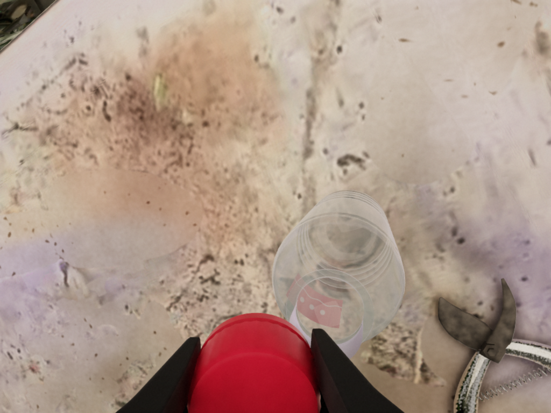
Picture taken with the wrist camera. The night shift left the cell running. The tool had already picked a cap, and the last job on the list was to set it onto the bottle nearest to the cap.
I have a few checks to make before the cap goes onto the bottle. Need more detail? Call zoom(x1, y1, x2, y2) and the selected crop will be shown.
zoom(160, 103, 470, 413)
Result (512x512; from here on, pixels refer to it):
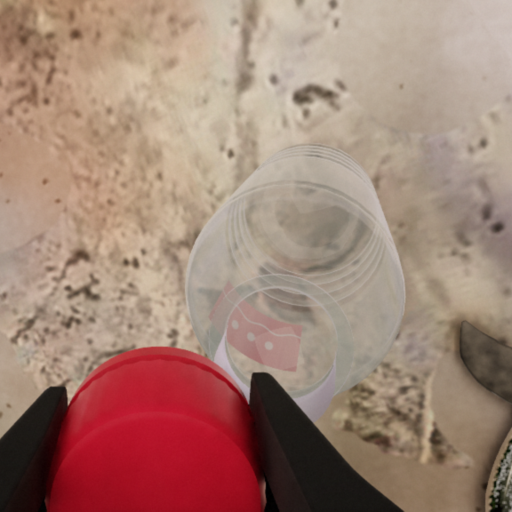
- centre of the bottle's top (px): [272, 376]
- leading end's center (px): [159, 435]
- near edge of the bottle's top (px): [293, 321]
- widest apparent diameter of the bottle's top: 126 px
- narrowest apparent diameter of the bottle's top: 113 px
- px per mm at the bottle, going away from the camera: 4.6
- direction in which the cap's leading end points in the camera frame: [-0.02, -0.17, 0.98]

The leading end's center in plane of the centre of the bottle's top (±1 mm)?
no
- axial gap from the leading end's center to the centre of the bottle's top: 28.7 mm
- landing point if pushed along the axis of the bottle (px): [195, 363]

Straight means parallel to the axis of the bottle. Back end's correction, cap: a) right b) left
b

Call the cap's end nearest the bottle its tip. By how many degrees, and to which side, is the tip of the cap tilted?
14° to the left

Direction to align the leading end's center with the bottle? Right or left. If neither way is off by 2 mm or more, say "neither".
right

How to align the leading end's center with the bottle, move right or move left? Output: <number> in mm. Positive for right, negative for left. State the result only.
15.7
